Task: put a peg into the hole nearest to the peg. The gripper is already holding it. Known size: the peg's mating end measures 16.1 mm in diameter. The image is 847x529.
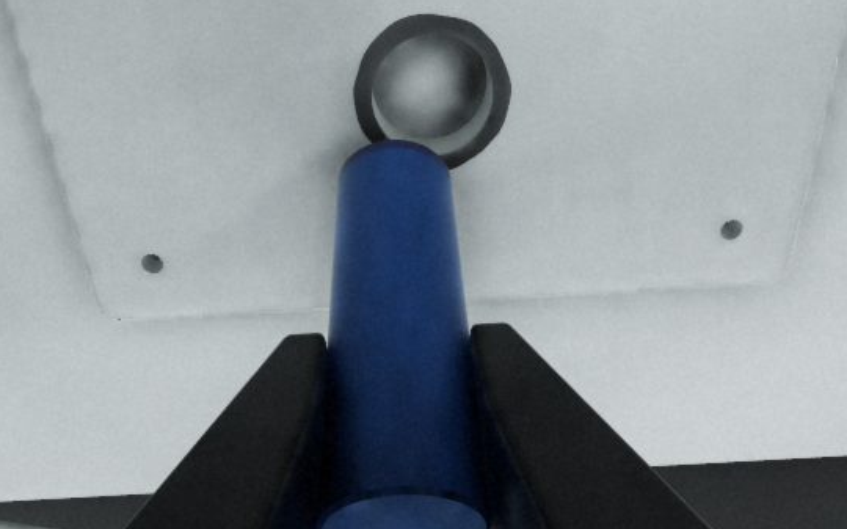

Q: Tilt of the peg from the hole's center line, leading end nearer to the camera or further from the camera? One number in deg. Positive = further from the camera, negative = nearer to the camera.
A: -18
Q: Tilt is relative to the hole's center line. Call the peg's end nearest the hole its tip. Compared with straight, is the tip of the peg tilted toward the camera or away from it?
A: The tip is tilted 18° toward the camera.
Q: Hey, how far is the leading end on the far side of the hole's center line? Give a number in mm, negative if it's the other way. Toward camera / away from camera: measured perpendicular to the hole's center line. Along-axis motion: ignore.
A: 10.3
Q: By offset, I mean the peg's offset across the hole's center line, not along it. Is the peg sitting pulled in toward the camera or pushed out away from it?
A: Pushed out away from the camera, 10.3 mm.
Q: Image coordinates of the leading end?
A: (394, 184)
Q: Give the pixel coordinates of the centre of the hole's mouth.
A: (432, 97)
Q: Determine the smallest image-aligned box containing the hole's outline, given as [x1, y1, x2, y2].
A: [372, 33, 494, 155]
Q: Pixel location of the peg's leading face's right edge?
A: (451, 178)
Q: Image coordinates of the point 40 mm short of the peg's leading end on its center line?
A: (401, 434)
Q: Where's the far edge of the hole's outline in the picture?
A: (438, 155)
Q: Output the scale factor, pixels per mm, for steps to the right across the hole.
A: 7.2
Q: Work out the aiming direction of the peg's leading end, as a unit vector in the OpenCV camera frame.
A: [-0.02, -0.72, 0.70]
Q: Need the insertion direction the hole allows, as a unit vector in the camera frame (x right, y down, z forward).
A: [-0.02, -0.47, 0.88]
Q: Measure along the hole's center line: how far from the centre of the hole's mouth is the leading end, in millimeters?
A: Unclear when looking along the axis: about 0 to 8 mm. A side view would help.
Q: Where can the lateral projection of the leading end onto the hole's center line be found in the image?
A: (434, 106)
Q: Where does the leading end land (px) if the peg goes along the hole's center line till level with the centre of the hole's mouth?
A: (393, 172)
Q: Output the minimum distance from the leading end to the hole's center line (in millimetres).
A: 12.3 mm
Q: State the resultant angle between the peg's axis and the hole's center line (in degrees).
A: 18°
